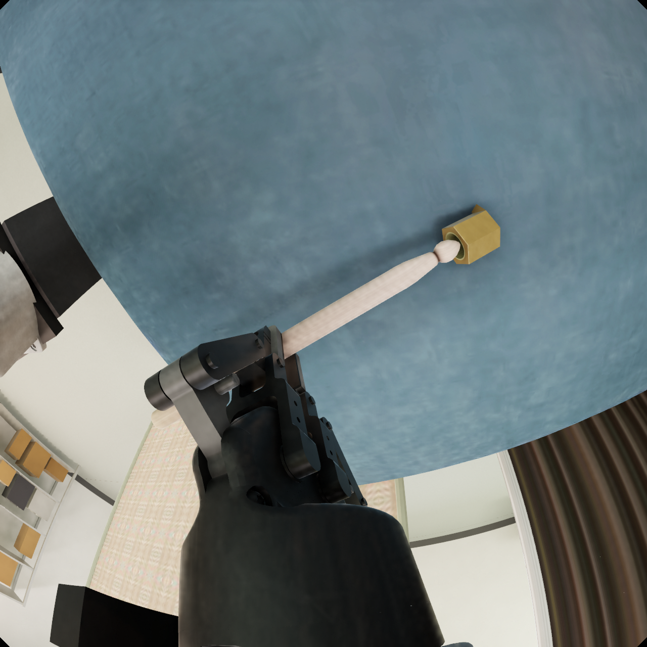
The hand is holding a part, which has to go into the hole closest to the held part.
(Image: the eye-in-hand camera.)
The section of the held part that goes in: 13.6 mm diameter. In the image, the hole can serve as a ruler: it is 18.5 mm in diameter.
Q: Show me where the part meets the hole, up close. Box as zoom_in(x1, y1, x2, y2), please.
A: zoom_in(380, 200, 490, 310)
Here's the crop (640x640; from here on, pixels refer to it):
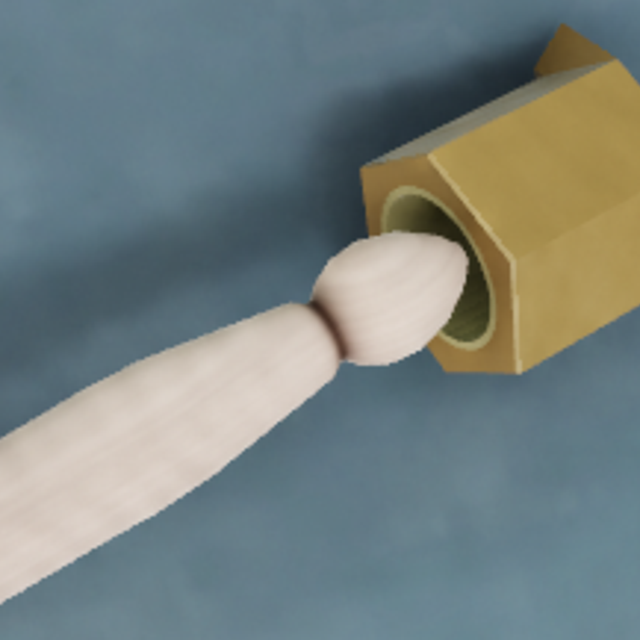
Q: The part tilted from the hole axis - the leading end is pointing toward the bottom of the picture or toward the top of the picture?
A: Up
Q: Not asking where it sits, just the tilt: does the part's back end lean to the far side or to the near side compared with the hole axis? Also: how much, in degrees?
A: Far side, 6 degrees
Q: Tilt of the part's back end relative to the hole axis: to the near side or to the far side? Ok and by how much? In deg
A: Far side, 6 degrees
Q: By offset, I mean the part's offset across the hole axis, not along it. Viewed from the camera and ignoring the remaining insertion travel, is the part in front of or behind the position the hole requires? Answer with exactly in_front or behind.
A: in_front
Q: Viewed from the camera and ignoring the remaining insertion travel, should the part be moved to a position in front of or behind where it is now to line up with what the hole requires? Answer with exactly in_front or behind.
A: behind
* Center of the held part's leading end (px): (463, 252)
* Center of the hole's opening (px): (437, 268)
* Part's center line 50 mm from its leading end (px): (92, 472)
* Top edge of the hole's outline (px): (398, 196)
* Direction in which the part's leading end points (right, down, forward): [0.86, -0.51, -0.07]
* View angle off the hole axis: 60 degrees
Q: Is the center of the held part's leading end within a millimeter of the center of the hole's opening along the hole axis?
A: Yes
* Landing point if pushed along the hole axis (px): (464, 251)
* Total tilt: 6 degrees
